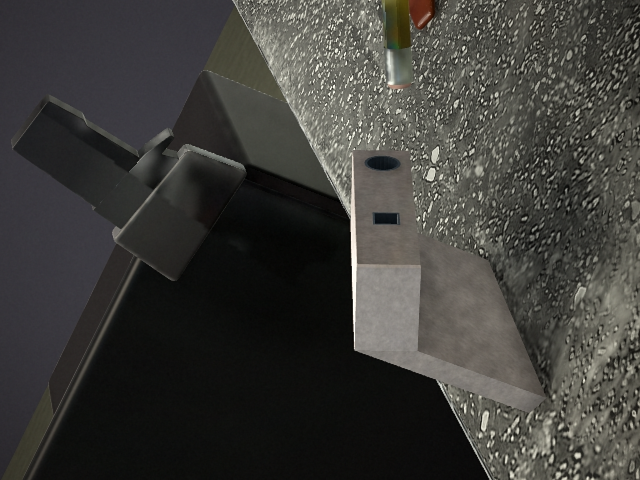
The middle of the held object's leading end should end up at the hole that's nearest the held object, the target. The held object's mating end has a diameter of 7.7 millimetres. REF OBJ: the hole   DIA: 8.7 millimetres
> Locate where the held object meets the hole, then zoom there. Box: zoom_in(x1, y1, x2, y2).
zoom_in(310, 20, 500, 210)
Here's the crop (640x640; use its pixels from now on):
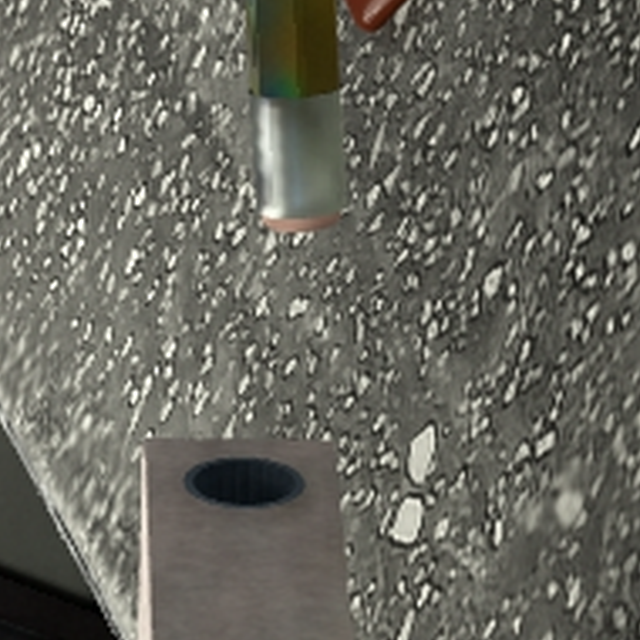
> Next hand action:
Swing the held object's rear end 5° right and 9° towards the camera, pivoting on its leading end. Shift the held object 4 mm left and 1 mm towards the camera. Then guide it straight in.
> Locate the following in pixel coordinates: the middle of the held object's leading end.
(302, 226)
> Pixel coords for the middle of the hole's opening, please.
(244, 482)
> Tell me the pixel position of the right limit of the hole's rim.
(296, 484)
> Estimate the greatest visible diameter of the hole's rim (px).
104 px
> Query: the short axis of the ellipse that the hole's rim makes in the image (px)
44 px
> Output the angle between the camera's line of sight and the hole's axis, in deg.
65°
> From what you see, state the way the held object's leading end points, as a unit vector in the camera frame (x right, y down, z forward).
[0.06, 0.95, 0.31]
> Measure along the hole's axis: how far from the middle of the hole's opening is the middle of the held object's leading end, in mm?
23 mm
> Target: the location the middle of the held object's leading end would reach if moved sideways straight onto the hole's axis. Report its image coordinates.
(252, 231)
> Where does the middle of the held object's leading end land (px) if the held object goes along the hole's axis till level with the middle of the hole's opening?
(294, 476)
